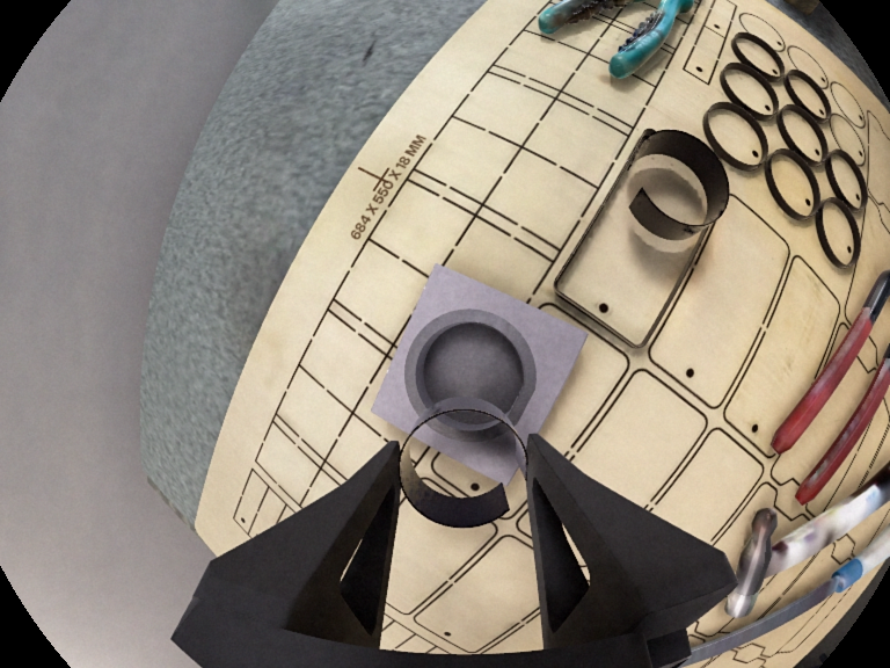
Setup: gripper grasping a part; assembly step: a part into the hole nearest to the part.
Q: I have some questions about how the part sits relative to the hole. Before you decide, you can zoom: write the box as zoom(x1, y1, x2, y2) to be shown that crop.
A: zoom(200, 230, 600, 630)
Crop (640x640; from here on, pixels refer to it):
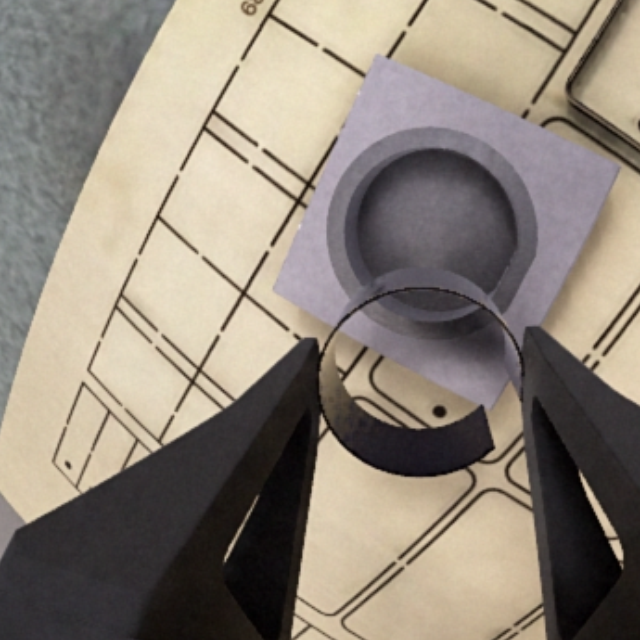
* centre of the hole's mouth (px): (428, 235)
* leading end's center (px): (420, 353)
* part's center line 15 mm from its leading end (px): (420, 374)
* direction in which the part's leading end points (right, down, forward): [0.05, 0.01, 1.00]
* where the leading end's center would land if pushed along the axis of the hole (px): (430, 337)
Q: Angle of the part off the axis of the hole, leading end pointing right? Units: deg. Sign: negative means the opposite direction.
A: -13
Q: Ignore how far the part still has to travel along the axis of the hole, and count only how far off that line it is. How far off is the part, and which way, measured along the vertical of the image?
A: 27.6 mm toward the bottom
